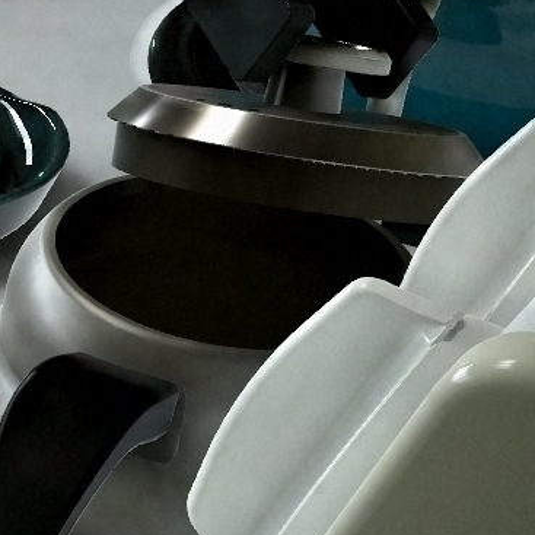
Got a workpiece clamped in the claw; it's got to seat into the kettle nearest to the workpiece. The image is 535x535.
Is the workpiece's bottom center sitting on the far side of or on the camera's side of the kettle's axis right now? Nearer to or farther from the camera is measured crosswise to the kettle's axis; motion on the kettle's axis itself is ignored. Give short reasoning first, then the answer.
Bottom at (289, 190), kettle at (231, 258)
Gap along the axis ≈ 22.7 mm
Pushed straight in, it lands at (273, 280)
Its miss has a component of 14.8 px towards the camera
Scale that way ≈ 2.21 px/mm
Offset = 14.8 / 2.21 = 6.7 mm
Answer: camera's side
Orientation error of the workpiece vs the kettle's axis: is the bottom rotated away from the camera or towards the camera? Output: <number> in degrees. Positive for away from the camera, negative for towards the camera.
-22
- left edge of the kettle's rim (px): (55, 227)
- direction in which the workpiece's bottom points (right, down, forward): [-0.14, 0.98, 0.11]
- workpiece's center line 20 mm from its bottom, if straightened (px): (304, 107)
